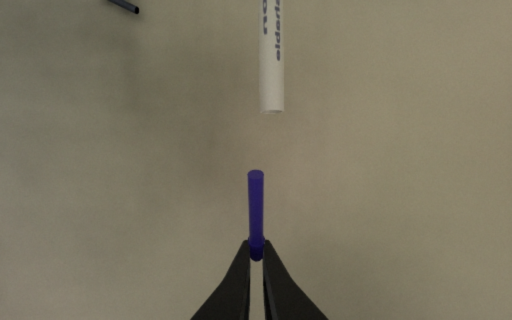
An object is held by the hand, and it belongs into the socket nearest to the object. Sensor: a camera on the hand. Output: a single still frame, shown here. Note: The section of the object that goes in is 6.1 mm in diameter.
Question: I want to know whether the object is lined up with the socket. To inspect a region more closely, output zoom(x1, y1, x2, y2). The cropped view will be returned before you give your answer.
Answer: zoom(140, 70, 370, 300)
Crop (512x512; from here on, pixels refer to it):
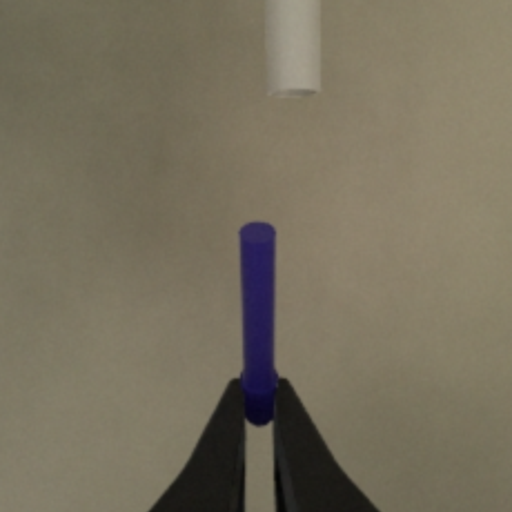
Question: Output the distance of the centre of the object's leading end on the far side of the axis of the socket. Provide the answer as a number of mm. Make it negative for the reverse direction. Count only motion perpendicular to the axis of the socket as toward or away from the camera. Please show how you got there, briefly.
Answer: Leading end at (257, 232), socket at (293, 93)
Gap along the axis ≈ 21.6 mm
Pushed straight in, it lands at (254, 96)
Its miss has a component of 2.5 px away from the camera
Scale that way ≈ 0.96 px/mm
Offset = 2.5 / 0.96 = 2.6 mm
Answer: 2.6
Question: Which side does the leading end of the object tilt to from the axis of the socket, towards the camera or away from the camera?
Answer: towards
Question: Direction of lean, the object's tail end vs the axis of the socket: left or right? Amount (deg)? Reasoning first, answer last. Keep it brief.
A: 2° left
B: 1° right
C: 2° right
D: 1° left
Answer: Leading end at (257, 232)
30 mm back along its center line: (258, 355)
If it were straight, that would be at (261, 410)
The difference has a component of 4.4 px left
At about 5.49 px/mm, that's 4.4 / 5.49 = 0.8 mm
Its tail end leans asin(0.8 / 30) = 2° that way, so its leading end points right
Answer: A
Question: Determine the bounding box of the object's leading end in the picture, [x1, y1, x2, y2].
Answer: [238, 221, 275, 243]
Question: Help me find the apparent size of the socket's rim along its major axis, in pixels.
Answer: 45 px
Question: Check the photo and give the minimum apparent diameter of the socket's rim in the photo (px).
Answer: 7 px
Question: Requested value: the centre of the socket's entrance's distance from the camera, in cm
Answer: 7.2 cm
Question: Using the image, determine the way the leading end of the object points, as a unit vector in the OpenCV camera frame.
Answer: [-0.01, -0.85, -0.53]
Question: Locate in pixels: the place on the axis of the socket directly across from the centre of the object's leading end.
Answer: (295, 234)
